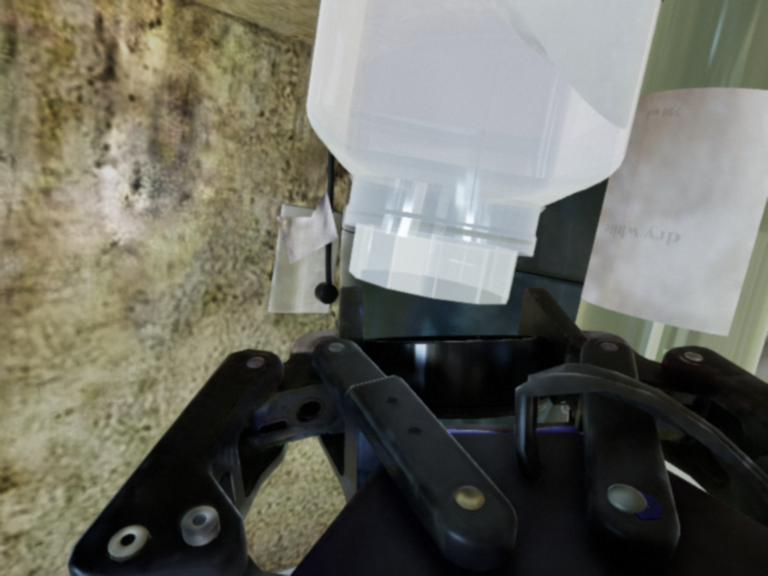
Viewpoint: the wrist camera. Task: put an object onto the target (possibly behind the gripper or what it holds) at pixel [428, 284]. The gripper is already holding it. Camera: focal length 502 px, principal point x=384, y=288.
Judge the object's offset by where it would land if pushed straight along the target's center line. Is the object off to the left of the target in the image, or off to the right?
It's off to the right.
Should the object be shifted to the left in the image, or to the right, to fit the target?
It should be shifted to the left.
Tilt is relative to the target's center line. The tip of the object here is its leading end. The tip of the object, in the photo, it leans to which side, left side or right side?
left
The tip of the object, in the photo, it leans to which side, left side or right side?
left
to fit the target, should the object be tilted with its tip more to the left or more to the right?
right
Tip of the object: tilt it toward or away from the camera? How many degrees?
Toward, 11°
